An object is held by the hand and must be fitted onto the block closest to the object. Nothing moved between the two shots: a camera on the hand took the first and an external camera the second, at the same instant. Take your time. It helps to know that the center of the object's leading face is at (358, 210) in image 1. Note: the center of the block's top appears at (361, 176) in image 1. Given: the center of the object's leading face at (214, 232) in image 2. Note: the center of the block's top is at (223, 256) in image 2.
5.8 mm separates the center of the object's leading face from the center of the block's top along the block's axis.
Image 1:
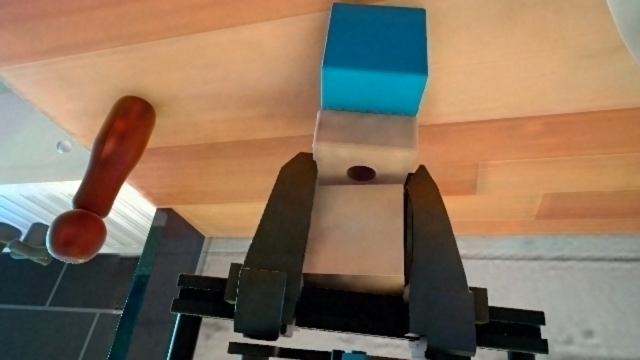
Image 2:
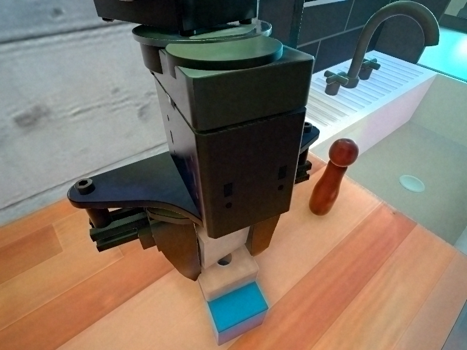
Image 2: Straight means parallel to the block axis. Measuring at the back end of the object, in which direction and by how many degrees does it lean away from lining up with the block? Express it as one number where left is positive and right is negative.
-2°
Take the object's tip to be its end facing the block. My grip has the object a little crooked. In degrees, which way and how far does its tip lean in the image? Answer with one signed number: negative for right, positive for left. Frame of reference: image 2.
2°
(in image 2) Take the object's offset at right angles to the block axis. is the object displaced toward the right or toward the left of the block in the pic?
toward the left
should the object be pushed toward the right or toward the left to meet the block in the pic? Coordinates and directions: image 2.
toward the right
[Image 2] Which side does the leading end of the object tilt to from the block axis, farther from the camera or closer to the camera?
Farther
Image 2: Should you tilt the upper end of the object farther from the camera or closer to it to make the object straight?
farther
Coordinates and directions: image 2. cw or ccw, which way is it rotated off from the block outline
ccw
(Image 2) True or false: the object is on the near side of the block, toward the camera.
False
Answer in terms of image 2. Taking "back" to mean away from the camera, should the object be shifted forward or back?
forward
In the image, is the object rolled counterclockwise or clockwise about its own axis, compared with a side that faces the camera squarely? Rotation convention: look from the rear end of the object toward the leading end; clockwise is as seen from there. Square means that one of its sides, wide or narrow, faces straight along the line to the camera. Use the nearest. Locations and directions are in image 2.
Counterclockwise
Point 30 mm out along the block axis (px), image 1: (354, 268)
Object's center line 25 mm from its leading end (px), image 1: (353, 282)
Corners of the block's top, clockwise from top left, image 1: (311, 143), (420, 152), (402, 203), (314, 194)
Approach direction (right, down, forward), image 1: [0.12, -0.84, 0.52]
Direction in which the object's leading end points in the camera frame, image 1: [0.12, -0.80, 0.58]
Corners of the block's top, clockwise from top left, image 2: (187, 243), (236, 225), (260, 269), (206, 293)
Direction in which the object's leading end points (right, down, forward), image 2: [-0.07, 0.65, 0.75]
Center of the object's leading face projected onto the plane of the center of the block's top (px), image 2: (214, 238)
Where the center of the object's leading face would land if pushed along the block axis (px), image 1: (359, 194)
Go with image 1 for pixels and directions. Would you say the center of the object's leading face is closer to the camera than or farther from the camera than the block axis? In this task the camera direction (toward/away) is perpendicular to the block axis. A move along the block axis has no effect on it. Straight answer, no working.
Farther
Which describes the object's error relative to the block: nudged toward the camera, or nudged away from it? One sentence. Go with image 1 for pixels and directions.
It's nudged away from the camera.
